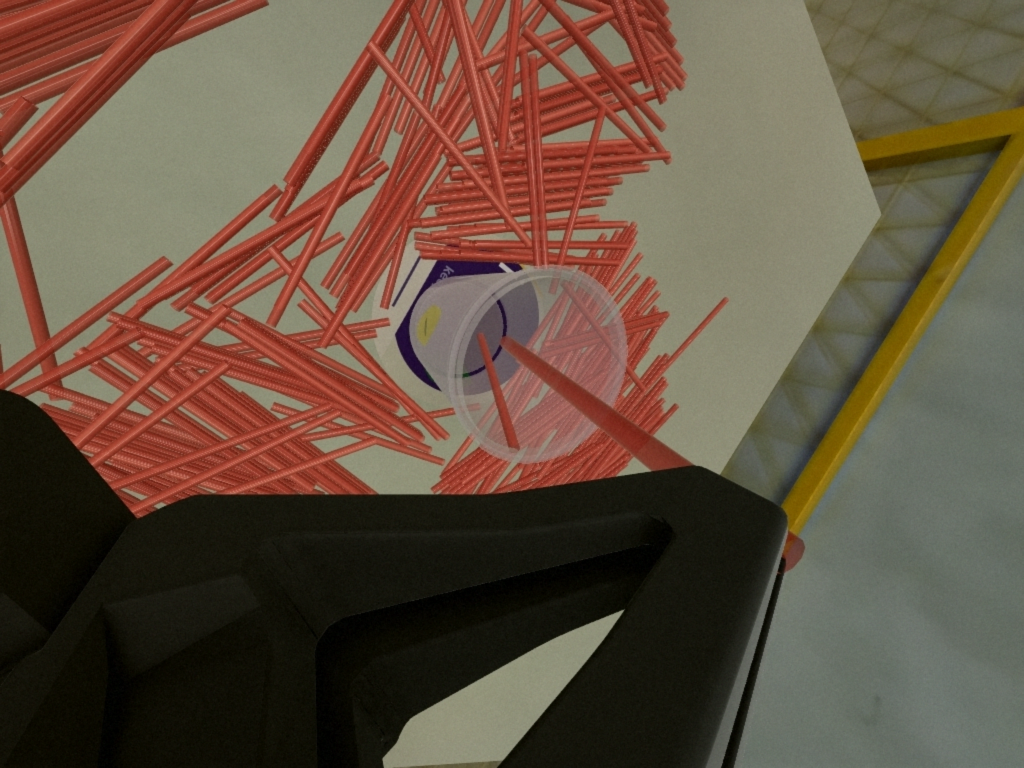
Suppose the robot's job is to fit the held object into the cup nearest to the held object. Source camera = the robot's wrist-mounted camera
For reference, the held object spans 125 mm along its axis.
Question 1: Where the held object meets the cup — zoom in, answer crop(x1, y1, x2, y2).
crop(300, 120, 750, 570)
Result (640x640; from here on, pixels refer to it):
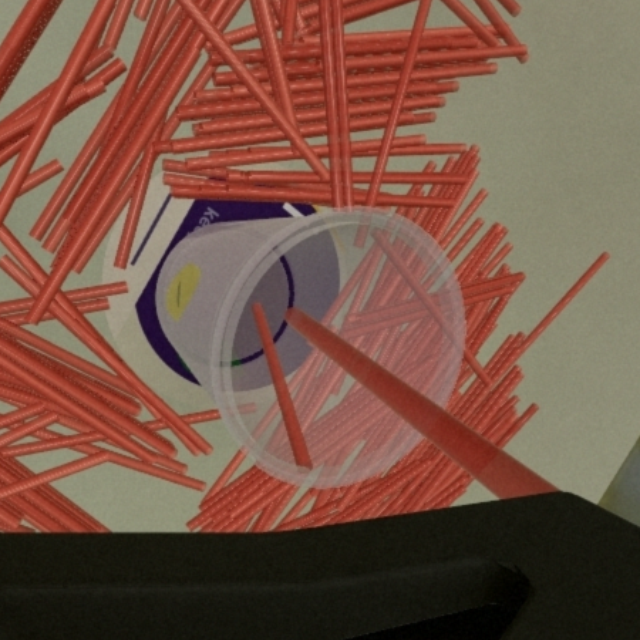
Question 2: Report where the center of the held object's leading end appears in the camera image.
[293, 316]
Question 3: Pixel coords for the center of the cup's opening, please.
[354, 357]
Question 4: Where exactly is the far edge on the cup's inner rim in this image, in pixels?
[441, 396]
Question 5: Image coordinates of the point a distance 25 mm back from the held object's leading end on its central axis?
[322, 337]
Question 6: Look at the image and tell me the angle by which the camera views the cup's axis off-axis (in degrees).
34.8
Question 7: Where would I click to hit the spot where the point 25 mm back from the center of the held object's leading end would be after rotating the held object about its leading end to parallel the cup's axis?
[334, 333]
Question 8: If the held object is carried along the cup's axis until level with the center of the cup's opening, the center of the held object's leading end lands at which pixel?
[289, 314]
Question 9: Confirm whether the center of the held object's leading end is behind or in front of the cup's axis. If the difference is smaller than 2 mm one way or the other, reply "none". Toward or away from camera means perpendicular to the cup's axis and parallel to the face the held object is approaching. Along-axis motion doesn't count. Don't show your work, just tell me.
in front
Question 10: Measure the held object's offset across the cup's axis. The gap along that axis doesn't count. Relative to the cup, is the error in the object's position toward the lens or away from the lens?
Toward the lens
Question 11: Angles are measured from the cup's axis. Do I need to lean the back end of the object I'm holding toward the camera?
No.
